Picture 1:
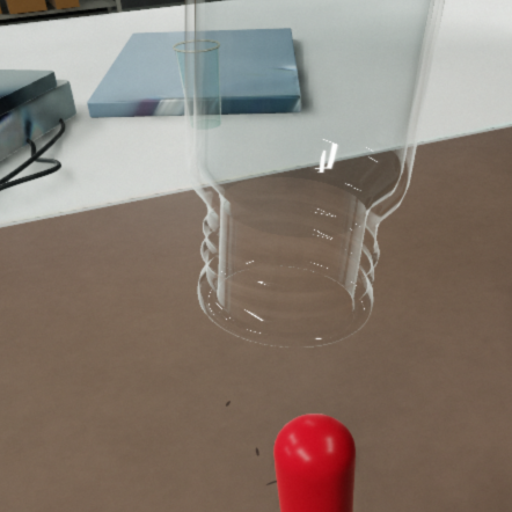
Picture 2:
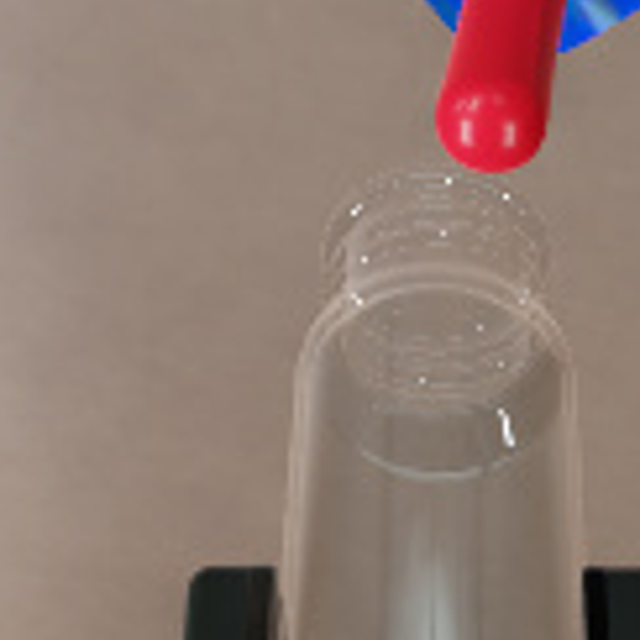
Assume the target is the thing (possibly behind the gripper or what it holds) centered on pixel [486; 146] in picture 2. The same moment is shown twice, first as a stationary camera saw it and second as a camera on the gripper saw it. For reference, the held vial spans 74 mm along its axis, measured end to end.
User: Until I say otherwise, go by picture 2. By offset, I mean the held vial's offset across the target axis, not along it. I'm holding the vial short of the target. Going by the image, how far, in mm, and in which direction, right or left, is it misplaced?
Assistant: 3 mm, left
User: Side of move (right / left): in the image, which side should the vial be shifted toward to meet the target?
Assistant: Right
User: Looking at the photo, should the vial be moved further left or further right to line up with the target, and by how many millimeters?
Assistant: Further right, 3 mm
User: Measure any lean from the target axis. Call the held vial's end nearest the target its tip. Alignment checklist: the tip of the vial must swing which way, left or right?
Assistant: right
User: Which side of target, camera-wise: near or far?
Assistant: Near.
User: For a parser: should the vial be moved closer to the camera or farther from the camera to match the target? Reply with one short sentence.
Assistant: It should be moved farther from the camera.
